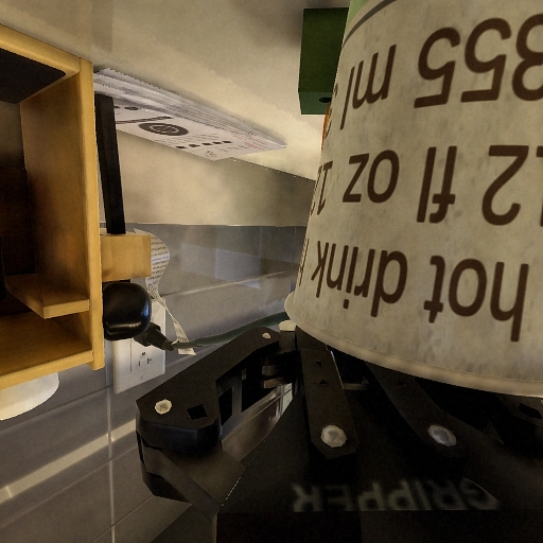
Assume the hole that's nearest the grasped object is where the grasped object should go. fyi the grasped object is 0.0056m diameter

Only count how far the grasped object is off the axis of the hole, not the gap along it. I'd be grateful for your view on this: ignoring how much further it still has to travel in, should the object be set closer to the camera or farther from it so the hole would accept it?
farther
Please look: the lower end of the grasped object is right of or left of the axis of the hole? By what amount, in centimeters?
0.25 cm right
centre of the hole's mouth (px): [326, 100]
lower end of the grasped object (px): [331, 102]
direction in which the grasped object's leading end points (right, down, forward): [0.04, -0.96, -0.29]
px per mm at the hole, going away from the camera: 0.9
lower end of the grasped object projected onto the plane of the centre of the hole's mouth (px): [332, 98]
